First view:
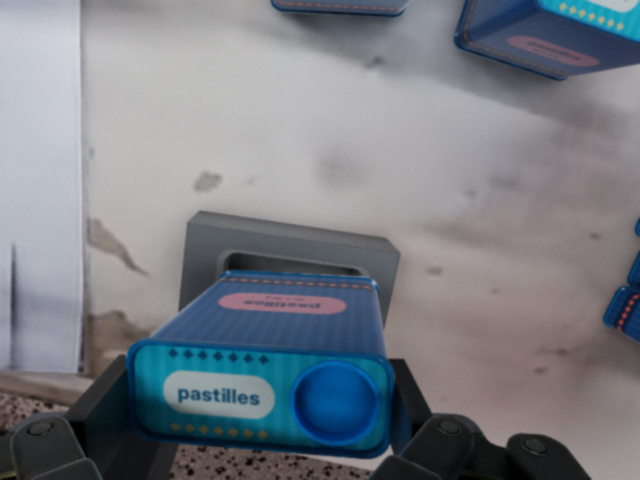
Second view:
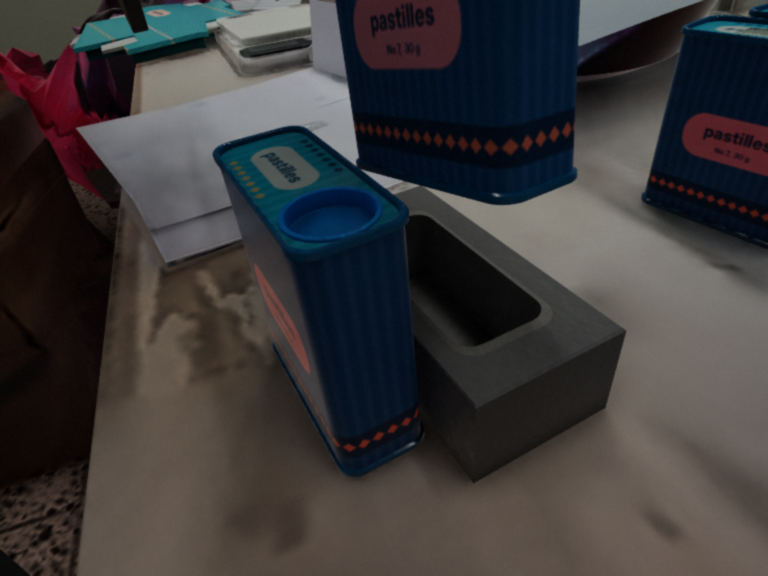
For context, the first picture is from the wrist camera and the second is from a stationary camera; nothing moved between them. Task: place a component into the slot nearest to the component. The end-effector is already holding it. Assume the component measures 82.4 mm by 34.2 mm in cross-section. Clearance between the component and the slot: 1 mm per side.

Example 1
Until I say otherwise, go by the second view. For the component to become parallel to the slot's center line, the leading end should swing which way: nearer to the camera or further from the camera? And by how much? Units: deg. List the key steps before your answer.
If it were straight, the component would be seen about 64° from end-on
It's seen about 74° from end-on
Its tail end leans 74 - 64 = 10° further from the camera, so its leading end points nearer to the camera
Answer: 10° further
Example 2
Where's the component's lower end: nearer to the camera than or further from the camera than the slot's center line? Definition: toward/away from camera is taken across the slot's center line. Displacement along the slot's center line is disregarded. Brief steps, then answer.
The second view: leading end at [452, 171], slot at [438, 269]
The first view: leading end at [297, 305], slot at [292, 289]
Let g be the gap along the axis, d the offset away from the second view's camera, and s the offset to the right in the second view
s ≈ 5.7 mm
In the second view it looks 33.6 mm out along the axis: 0.81 g + 0.59 d - 0.01 s = 33.6
In the first view it looks 8.3 mm out along the axis: 0.35 g - 0.66 d - 0.67 s = 8.3
Solving: g = 39.6 mm, d = 2.6 mm
Answer: Further
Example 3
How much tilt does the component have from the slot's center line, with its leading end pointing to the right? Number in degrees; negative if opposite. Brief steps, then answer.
Leading end at [452, 171]
50 mm back along its center line: [442, 7]
If it were straight, that would be at [451, 8]
The difference has a component of 9.1 px to the left
At about 3.46 px/mm, that's 9.1 / 3.46 = 2.6 mm
Its tail end leans asin(2.6 / 50) = 3° that way, so its leading end points to the right
Answer: 3
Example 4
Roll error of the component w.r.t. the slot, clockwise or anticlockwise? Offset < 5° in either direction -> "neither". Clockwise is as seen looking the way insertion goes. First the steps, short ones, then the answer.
Across its leading end, its midline runs from [413, 184] to [488, 159]
Matched to the slot, that would run from [409, 183] to [493, 160]
So it's rolled about 8° anticlockwise
Answer: Anticlockwise
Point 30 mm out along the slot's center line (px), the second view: [436, 201]
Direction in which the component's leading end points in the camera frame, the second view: [0.13, 0.88, 0.46]
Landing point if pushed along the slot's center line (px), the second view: [453, 265]
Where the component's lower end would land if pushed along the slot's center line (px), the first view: [295, 279]
